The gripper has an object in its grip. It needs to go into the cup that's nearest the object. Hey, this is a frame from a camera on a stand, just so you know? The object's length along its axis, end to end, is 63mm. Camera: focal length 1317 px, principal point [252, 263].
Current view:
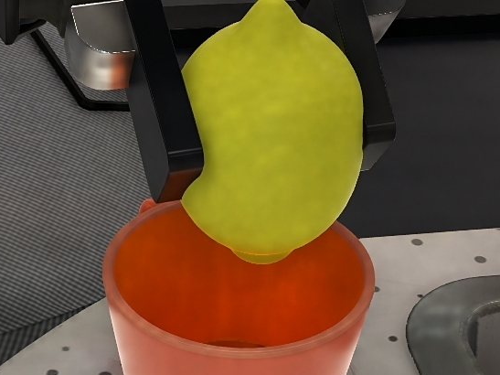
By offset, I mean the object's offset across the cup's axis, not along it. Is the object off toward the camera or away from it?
away

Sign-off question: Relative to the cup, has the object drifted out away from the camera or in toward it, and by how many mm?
Out away from the camera, 5.7 mm

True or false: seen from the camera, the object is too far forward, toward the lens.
False

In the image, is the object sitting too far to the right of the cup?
Yes

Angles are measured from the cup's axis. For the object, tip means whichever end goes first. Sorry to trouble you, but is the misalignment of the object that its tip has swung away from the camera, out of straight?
Yes

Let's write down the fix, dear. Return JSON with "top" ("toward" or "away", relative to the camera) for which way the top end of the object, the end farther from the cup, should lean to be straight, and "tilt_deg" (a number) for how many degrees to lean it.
{"top": "away", "tilt_deg": 7}
